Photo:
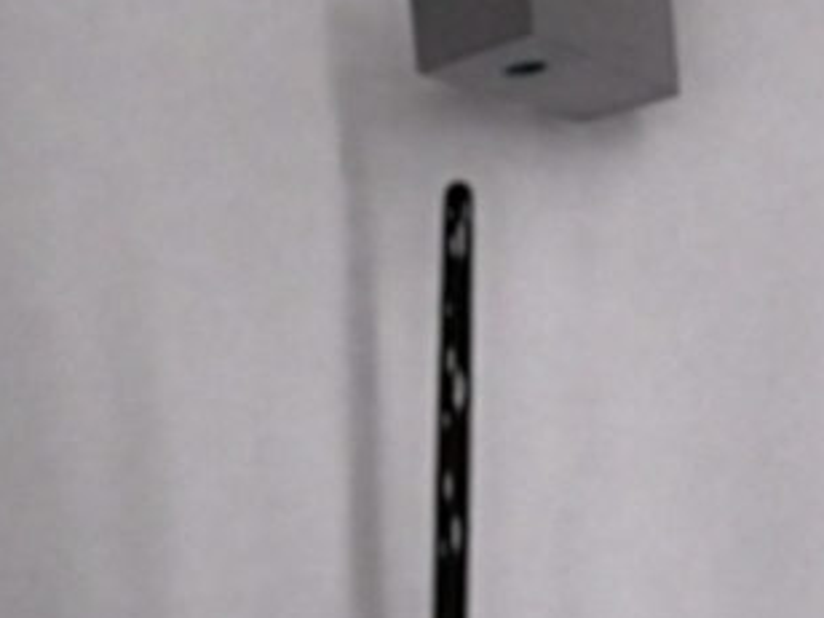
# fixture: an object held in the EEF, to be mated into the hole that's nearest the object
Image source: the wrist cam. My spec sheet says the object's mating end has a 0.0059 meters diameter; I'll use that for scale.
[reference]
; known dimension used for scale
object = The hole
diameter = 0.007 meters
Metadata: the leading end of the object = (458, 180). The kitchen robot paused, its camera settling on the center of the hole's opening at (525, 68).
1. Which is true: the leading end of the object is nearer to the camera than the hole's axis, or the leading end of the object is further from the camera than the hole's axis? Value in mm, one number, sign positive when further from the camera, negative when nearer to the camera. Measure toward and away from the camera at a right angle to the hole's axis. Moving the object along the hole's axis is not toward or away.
-8.7
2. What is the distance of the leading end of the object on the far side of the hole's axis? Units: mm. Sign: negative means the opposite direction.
-8.7
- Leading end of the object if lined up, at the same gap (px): (536, 180)
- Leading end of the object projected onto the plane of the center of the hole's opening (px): (447, 63)
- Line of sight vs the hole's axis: 73°
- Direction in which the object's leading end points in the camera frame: [0.01, -1.00, -0.09]
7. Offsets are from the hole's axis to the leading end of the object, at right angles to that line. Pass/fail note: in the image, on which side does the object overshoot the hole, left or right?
Left
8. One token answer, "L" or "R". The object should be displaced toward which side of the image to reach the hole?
R
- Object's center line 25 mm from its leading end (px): (456, 328)
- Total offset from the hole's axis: 15.9 mm
